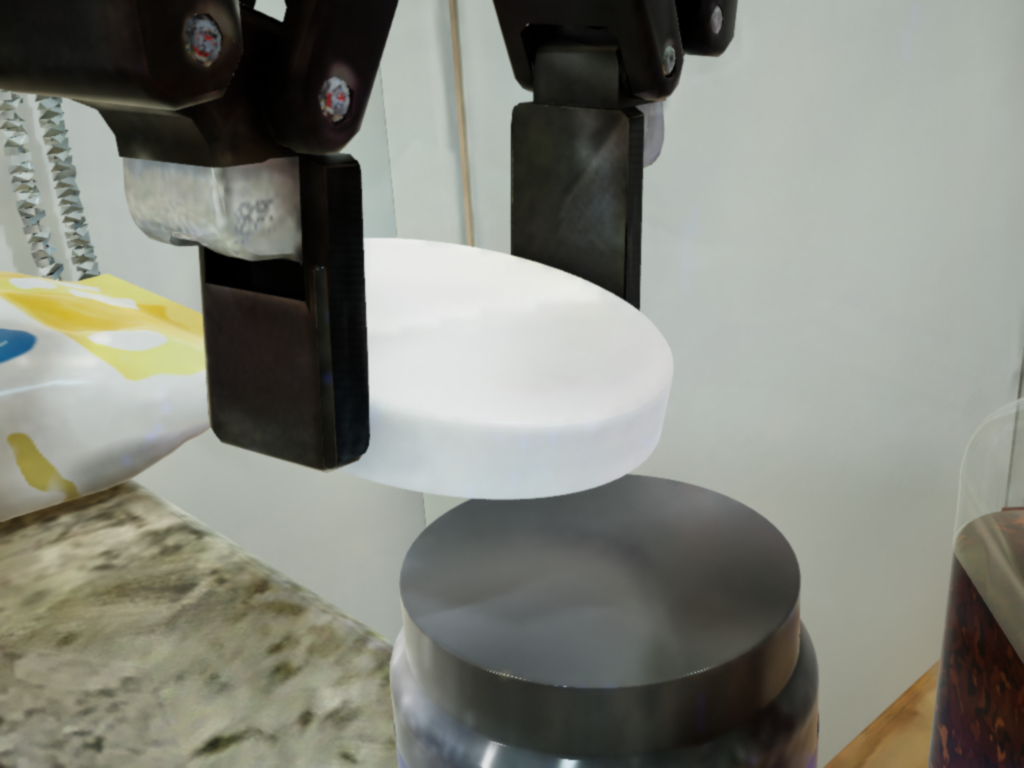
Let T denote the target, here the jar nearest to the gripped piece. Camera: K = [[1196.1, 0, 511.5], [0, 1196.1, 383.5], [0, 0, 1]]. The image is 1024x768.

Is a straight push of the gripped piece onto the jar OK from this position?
Not yet. Swing the gripped piece's top 13 degrees to the left and 2 degrees away from the viewer, pivoting on its leading end. Shift the gripped piece 20.7 mm to the right and 15.3 mm toward the viewer. Then guide it straight on.
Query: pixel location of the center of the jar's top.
(596, 562)
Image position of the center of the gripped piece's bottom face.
(446, 384)
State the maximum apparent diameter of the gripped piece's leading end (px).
442
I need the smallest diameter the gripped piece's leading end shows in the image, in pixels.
191
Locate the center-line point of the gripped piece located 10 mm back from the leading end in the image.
(455, 323)
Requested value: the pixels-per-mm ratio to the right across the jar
6.8
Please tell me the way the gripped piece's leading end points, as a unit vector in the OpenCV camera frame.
[-0.17, 0.89, 0.42]
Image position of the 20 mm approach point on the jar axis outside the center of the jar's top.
(592, 439)
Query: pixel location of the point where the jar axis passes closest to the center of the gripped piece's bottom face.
(591, 418)
